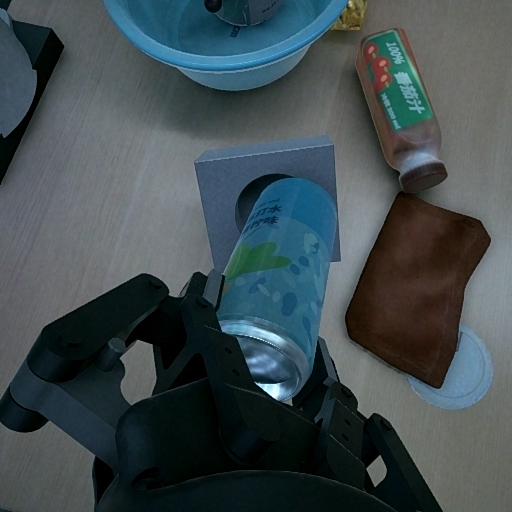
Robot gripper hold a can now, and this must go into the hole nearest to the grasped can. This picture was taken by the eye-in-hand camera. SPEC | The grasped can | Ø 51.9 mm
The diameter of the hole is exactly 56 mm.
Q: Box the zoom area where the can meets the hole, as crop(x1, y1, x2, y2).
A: crop(200, 130, 490, 420)
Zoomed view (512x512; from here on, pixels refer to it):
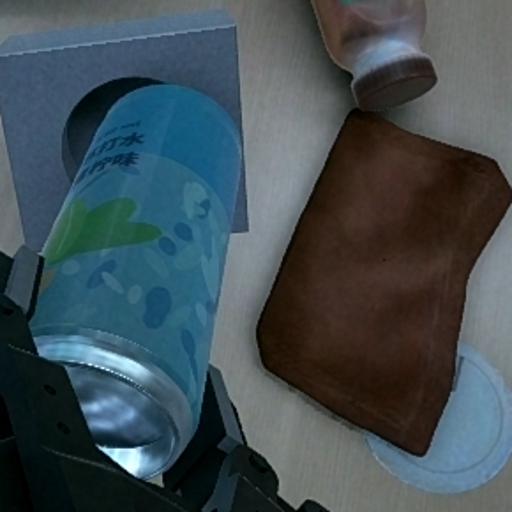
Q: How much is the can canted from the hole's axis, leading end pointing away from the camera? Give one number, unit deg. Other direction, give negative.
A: -16
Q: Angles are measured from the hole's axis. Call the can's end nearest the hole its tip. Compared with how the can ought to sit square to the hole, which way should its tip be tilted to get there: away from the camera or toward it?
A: Away from the camera
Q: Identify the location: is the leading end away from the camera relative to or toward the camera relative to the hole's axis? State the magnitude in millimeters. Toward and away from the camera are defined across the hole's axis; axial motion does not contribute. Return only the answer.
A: Toward, 5.2 mm
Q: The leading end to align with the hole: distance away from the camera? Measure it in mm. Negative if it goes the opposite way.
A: 5.2
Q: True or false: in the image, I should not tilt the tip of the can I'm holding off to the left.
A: False
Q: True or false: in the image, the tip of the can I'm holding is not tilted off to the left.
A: True
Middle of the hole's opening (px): (134, 150)
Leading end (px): (169, 148)
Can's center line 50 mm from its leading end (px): (142, 237)
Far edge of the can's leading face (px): (173, 204)
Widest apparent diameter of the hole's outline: 148 px
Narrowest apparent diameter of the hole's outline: 141 px
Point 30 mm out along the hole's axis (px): (133, 177)
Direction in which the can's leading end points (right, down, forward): [0.24, -0.62, 0.75]
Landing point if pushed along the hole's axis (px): (168, 136)
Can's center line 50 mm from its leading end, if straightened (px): (174, 199)
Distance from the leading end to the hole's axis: 13.8 mm
